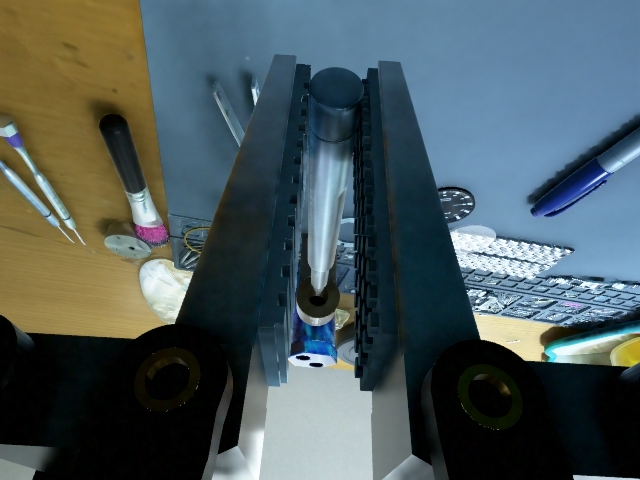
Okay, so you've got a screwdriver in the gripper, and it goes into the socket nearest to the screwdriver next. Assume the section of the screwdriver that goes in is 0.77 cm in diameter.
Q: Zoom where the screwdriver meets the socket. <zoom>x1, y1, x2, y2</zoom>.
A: <zoom>250, 250, 350, 350</zoom>
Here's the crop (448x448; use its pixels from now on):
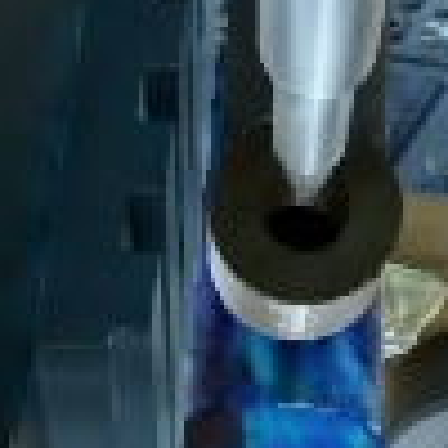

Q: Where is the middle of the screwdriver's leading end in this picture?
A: [305, 189]

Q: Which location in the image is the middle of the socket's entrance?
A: [305, 205]

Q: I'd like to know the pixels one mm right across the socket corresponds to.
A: 8.7

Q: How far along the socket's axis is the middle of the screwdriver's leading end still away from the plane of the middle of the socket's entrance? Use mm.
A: Can't tell exactly from nearly end-on: probably 0 to 12 mm. A look from the side would settle it.

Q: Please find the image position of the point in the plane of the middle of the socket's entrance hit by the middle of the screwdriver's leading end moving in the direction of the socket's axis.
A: [304, 192]

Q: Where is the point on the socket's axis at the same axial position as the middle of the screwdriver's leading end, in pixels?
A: [306, 203]

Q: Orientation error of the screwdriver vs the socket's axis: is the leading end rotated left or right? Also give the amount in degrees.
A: 1° right

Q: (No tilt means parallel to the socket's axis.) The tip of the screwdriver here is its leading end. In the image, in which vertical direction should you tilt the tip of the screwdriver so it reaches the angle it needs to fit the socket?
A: Up

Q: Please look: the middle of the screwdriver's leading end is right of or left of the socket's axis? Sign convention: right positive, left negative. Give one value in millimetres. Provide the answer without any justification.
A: -0.1

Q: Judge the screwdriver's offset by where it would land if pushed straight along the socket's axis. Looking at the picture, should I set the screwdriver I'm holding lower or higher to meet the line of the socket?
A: lower
